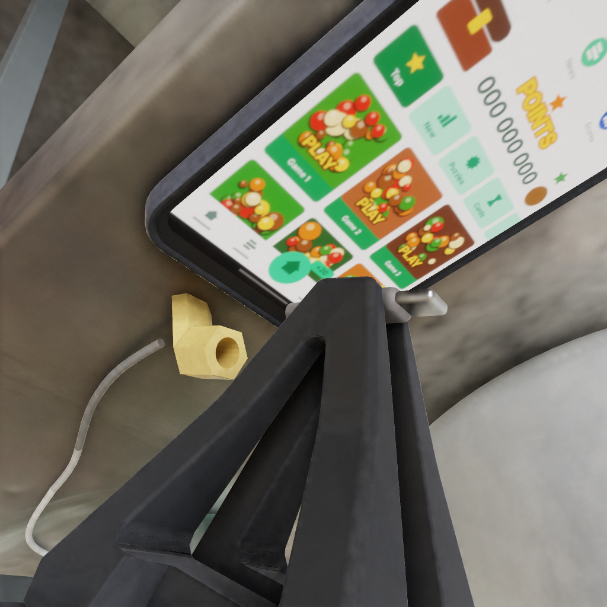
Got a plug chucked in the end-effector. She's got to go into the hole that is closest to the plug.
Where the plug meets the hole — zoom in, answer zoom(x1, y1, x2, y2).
zoom(170, 260, 320, 410)
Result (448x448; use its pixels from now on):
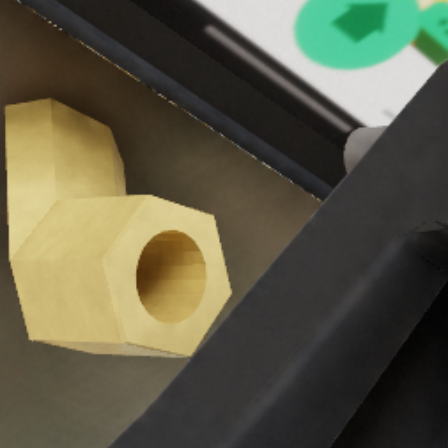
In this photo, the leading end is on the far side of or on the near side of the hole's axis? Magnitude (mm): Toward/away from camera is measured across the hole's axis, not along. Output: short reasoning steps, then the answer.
Leading end at (364, 157), hole at (172, 276)
Gap along the axis ≈ 25.9 mm
Pushed straight in, it lands at (147, 173)
Its miss has a component of 21.4 px to the near side
Scale that way ≈ 8.45 px/mm
Offset = 21.4 / 8.45 = 2.5 mm
Final answer: 2.5 mm to the near side
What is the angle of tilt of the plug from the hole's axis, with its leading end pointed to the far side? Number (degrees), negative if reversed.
0
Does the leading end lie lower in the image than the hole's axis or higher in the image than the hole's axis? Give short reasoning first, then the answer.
Leading end at (364, 157), hole at (172, 276)
Gap along the axis ≈ 25.9 mm
Pushed straight in, it lands at (147, 173)
Its miss has a component of 103.8 px toward the top of the picture
Scale that way ≈ 11.08 px/mm
Offset = 103.8 / 11.08 = 9.4 mm
Final answer: Higher
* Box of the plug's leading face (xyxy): [344, 128, 383, 187]
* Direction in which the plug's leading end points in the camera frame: [-0.77, 0.07, 0.63]
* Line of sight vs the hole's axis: 42 degrees
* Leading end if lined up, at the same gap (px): (389, 275)
